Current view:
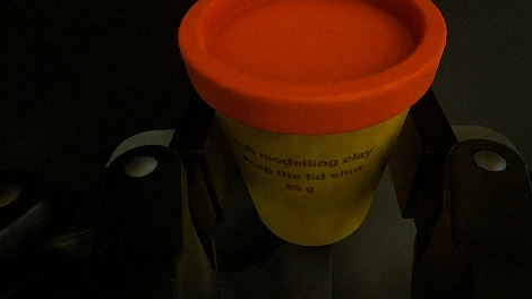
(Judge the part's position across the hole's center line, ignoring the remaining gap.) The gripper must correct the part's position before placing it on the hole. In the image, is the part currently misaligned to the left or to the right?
To the right
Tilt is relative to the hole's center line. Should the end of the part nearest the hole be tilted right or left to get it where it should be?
right
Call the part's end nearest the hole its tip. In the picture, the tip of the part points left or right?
left
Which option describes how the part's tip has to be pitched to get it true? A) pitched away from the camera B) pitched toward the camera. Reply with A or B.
A
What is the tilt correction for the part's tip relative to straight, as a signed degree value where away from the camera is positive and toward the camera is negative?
+9°
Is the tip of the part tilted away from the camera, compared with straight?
No
